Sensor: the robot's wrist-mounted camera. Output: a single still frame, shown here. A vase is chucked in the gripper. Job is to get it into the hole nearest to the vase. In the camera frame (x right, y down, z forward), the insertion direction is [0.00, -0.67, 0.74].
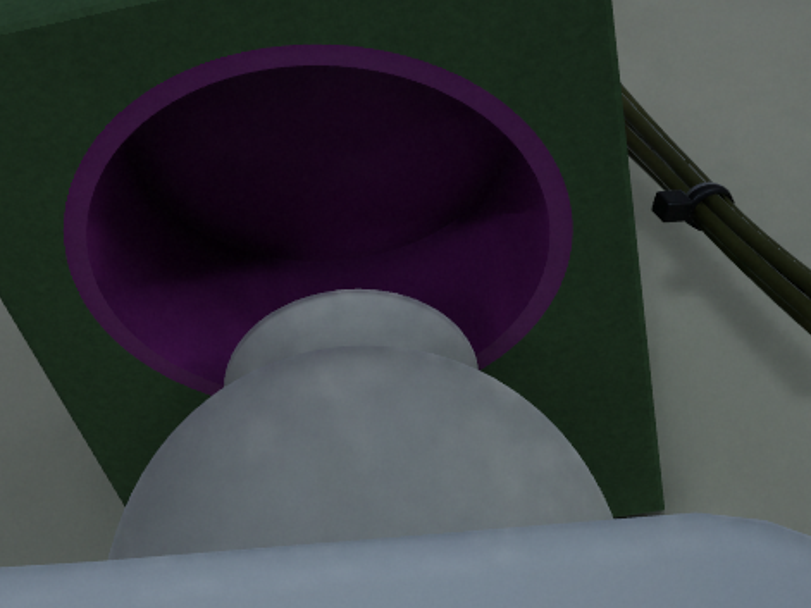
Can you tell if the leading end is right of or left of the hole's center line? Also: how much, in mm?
5.5 mm right
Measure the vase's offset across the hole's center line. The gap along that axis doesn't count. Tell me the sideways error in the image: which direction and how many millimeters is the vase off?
Right, 5.5 mm
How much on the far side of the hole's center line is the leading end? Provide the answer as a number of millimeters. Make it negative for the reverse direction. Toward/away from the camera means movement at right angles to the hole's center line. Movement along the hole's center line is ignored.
28.2
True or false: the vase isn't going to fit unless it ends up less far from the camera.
True
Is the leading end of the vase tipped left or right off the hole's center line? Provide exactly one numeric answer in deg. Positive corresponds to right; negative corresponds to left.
-1
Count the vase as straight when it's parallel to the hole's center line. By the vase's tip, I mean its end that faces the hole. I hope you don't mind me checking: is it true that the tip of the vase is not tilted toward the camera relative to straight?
Yes
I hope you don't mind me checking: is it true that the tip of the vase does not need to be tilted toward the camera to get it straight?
No
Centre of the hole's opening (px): (318, 254)
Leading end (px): (351, 387)
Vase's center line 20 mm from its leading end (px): (356, 469)
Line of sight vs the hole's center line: 43°
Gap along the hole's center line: 5.0 mm
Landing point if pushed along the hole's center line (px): (351, 366)
